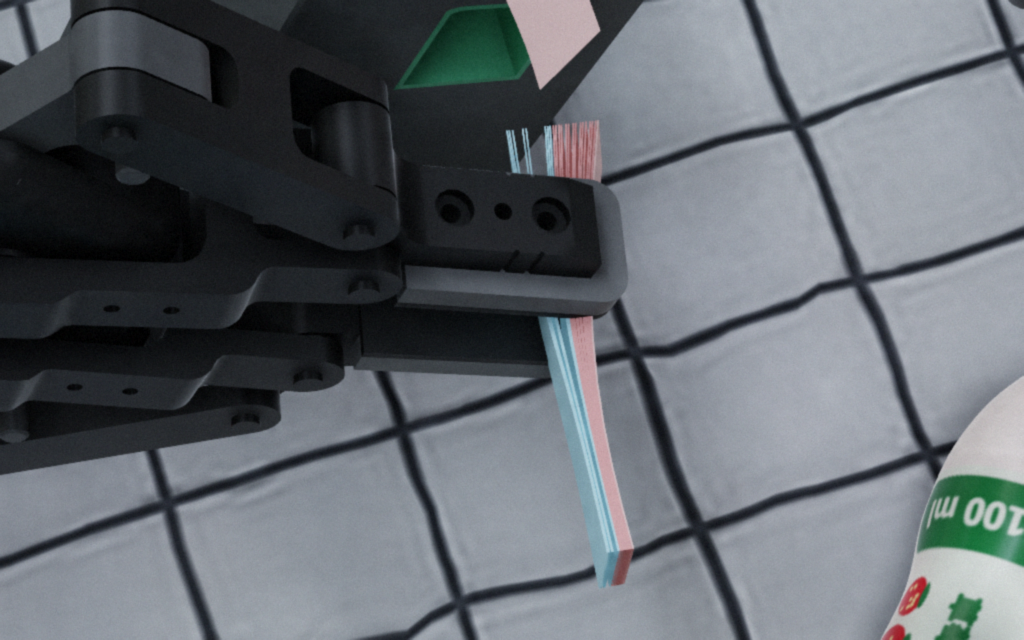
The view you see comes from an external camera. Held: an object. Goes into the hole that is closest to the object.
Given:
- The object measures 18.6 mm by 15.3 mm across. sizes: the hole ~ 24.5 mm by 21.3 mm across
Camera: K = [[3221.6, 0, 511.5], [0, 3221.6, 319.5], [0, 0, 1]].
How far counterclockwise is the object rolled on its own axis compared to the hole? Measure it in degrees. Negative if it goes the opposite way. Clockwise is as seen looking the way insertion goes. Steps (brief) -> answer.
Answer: Across its leading end, its midline runs from (509,152) to (600,140)
Matched to the hole, that would run from (512,143) to (596,150)
So it's rolled about 26° counterclockwise
Answer: 26

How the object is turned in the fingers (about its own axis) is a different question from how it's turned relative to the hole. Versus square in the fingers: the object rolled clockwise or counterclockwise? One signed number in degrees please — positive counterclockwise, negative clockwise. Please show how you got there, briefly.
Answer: Across its leading end, its midline runs from (509,152) to (600,140)
Square in the fingers, that would run from (511,144) to (597,149)
So it's rolled about 22° counterclockwise
Answer: 22

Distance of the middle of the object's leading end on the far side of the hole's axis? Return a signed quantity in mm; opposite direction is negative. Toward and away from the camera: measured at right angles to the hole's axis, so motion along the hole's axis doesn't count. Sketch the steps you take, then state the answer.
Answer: Leading end at (554,146), hole at (484,45)
Gap along the axis ≈ 20.0 mm
Pushed straight in, it lands at (522,44)
Its miss has a component of 10.0 px farther from the camera
Scale that way ≈ 2.66 px/mm
Offset = 10.0 / 2.66 = 3.8 mm
Answer: 3.8

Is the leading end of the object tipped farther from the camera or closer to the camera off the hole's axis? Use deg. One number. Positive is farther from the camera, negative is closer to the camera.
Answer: 3

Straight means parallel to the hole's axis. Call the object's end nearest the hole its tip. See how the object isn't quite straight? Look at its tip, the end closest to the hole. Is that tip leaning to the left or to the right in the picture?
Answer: Right

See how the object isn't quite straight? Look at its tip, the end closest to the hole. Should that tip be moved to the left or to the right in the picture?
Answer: Left
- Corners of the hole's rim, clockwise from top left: (454,8), (568,4), (513,80), (402,85)
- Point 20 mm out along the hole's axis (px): (516,148)
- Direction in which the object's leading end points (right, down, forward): [-0.11, -0.91, 0.41]
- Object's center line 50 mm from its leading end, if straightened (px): (639,416)
